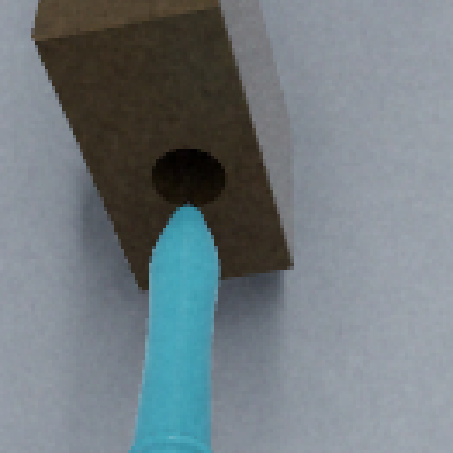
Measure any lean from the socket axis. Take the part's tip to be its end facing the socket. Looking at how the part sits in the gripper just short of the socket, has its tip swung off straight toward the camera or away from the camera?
Its tip has swung 4.0° away from the camera.

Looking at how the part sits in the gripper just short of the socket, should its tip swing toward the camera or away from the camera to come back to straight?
Its tip should swing 4.0° toward the camera.

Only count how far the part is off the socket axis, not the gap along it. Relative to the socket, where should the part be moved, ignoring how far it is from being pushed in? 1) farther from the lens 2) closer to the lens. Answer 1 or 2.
1
